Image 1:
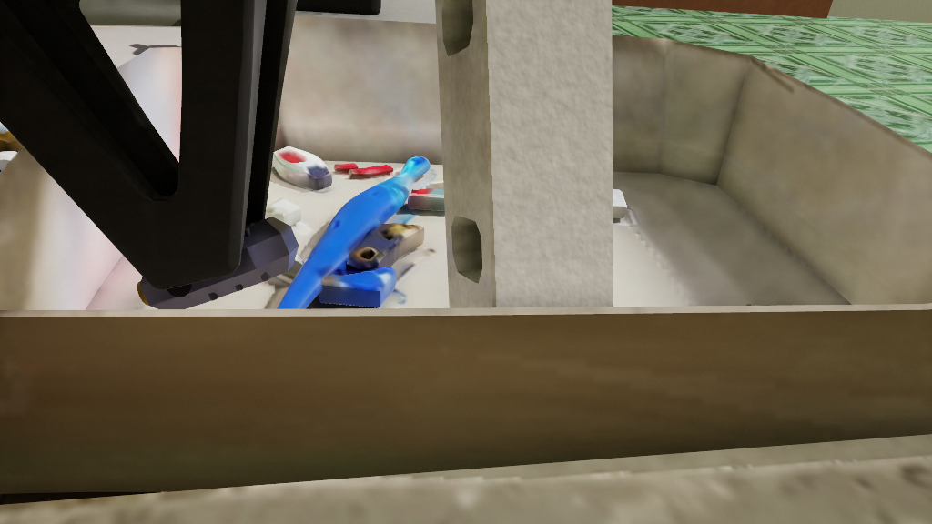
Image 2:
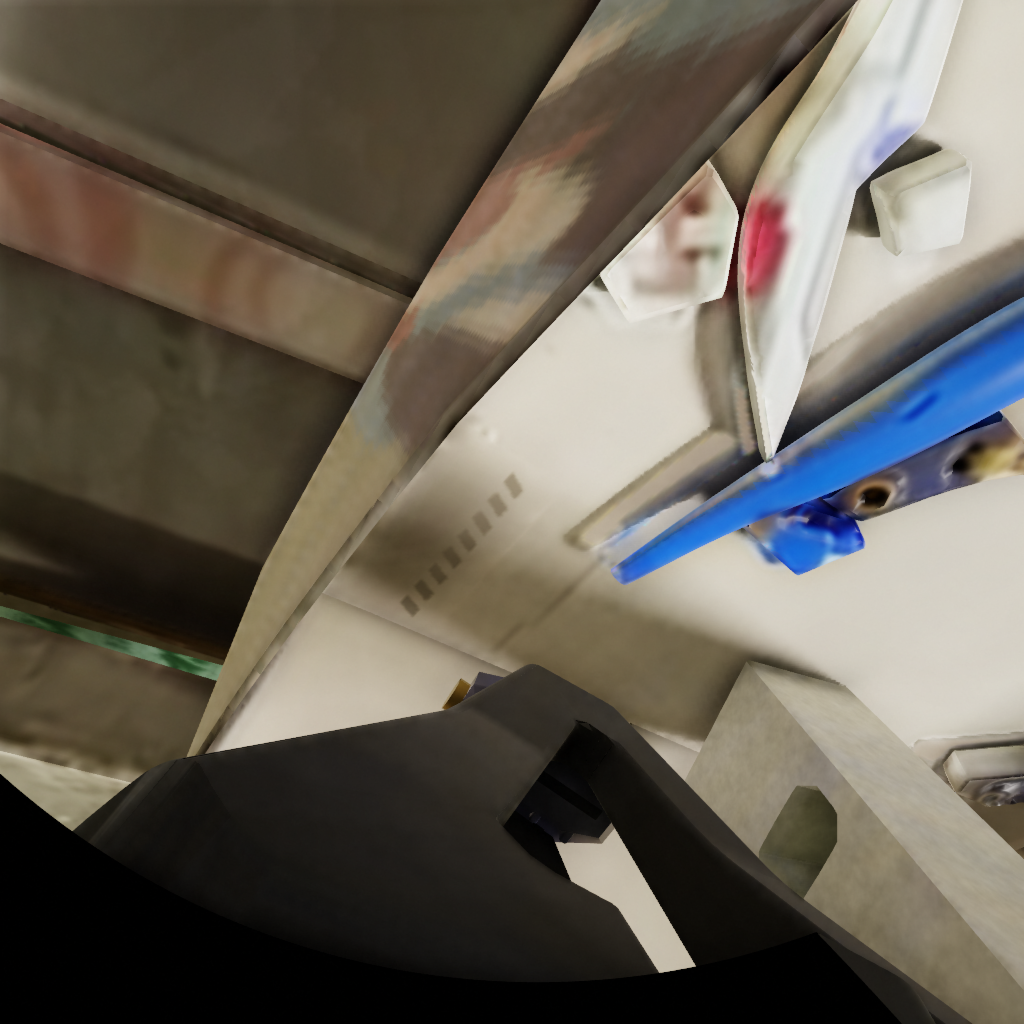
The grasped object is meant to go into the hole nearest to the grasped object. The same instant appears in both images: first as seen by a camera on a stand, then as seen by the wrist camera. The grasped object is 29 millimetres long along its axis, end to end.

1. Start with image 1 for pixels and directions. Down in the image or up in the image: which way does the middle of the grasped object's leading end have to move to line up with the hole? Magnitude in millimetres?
4.3 mm down
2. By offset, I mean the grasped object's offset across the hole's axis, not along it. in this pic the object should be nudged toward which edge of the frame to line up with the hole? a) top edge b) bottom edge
b
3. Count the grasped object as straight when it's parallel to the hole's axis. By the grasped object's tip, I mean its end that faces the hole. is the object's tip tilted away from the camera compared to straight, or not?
no
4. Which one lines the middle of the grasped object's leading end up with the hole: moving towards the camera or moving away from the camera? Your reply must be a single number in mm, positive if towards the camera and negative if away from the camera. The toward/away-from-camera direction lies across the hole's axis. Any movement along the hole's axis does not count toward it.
+2.7
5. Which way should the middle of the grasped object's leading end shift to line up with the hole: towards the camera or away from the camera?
Towards
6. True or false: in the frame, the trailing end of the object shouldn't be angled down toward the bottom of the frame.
True
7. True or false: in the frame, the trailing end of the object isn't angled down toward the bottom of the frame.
False
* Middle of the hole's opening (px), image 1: (466, 248)
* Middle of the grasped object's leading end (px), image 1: (290, 239)
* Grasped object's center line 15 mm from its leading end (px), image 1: (213, 267)
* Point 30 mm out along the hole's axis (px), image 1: (309, 261)
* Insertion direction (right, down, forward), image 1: [0.95, -0.09, 0.28]
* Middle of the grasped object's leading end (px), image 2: (622, 809)
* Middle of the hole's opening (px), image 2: (795, 846)
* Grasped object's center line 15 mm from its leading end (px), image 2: (532, 748)
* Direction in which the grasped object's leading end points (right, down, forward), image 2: [0.83, 0.56, -0.01]
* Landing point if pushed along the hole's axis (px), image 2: (818, 850)
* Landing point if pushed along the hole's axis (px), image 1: (460, 226)
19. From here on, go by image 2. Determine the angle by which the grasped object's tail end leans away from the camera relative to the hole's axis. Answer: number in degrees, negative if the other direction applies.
+7
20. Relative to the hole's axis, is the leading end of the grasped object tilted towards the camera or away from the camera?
Towards
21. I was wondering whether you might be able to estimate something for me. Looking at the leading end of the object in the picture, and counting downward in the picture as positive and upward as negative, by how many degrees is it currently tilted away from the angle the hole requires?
+21°
